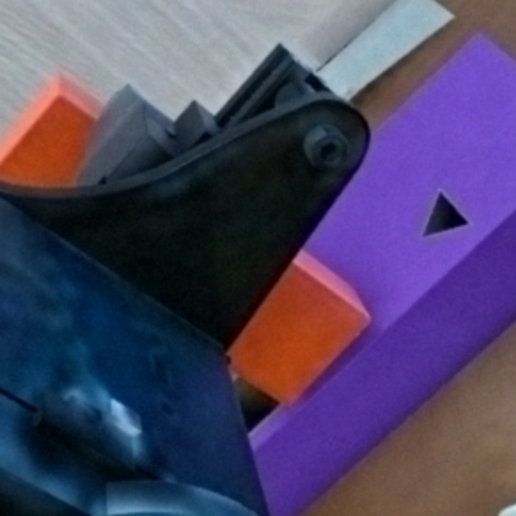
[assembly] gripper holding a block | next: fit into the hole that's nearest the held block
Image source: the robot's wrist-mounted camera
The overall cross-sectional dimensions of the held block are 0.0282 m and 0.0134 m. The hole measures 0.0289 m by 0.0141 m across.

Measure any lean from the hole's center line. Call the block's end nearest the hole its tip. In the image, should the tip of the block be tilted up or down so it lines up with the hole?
up

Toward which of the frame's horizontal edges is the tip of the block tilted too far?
Toward the bottom edge

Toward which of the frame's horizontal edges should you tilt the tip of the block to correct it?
Toward the top edge

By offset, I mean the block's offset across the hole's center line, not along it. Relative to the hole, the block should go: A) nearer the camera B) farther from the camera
B

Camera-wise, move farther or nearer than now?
Farther

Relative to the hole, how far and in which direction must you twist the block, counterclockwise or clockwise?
Twist it 2° clockwise.

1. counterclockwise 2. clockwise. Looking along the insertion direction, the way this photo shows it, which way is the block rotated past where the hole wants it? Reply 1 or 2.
1

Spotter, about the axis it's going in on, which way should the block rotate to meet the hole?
Clockwise

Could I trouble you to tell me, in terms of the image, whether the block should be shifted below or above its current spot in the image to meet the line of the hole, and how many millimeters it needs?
Below, 13 mm

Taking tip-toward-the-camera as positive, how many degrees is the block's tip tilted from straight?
17 degrees
